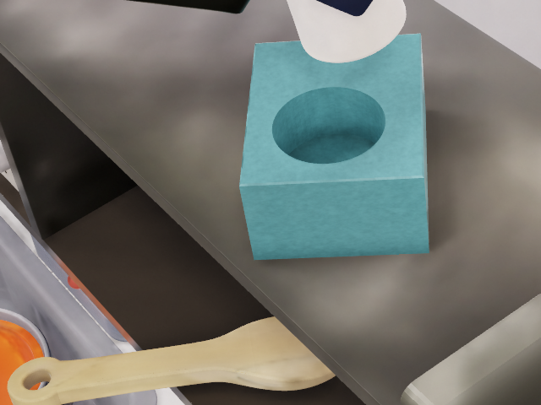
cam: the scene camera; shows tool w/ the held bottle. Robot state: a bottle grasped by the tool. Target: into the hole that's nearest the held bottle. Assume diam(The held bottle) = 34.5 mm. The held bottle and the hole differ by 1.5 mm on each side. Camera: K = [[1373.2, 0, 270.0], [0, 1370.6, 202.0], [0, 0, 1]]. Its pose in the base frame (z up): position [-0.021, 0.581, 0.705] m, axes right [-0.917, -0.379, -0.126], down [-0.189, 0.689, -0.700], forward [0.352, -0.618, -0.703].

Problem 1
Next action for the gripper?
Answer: Tilt the bottle's upper end 11.9 deg right, pivoting on its lower end. Move the bottle 11.9 mm left and 7.6 mm toward the camera. Then push it straight in.

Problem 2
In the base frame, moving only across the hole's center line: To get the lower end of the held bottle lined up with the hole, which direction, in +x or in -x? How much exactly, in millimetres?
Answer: +x, 7.7 mm

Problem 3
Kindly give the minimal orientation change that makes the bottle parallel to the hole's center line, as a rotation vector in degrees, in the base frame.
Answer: [4, -11, 0]

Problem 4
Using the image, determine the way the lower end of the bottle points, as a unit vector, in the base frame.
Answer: [-0.20, -0.06, -0.98]
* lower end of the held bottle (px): (354, 28)
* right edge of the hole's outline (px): (385, 117)
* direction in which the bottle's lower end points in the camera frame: [0.33, 0.68, 0.66]
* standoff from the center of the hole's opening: 32.1 mm
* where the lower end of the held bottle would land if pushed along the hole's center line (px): (362, 104)
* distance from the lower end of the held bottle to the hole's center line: 14.2 mm
